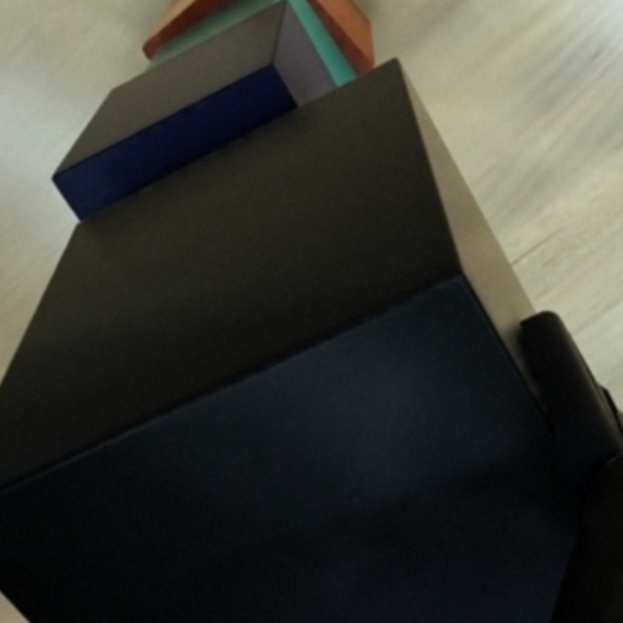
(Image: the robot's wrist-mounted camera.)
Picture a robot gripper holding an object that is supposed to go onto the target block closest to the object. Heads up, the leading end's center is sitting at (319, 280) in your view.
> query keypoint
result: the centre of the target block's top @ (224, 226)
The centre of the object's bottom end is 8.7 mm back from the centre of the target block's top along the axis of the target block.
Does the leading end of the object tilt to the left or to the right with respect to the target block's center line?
Left
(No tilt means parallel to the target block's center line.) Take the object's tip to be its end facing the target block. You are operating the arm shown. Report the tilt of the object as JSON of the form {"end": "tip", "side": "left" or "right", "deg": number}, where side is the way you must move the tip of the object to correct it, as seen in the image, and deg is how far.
{"end": "tip", "side": "right", "deg": 2}
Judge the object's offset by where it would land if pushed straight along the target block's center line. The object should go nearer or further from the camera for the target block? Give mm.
Nearer, 3.8 mm.
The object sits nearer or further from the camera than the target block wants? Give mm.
Further, 3.8 mm.
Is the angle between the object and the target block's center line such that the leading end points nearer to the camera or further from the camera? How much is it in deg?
0°
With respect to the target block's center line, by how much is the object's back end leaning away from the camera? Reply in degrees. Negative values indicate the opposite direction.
0
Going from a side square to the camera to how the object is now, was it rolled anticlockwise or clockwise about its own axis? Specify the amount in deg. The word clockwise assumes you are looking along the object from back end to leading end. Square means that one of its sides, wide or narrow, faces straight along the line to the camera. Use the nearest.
Anticlockwise, 27°
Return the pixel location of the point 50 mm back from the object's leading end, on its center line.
(327, 481)
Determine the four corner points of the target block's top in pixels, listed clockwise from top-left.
(45, 178), (273, 61), (396, 273), (181, 369)
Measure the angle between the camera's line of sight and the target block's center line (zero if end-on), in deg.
29°
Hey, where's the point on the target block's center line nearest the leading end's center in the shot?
(218, 249)
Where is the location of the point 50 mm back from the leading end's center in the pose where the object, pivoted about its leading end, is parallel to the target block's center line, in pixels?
(312, 478)
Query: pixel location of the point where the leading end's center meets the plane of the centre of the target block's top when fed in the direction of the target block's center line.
(320, 256)
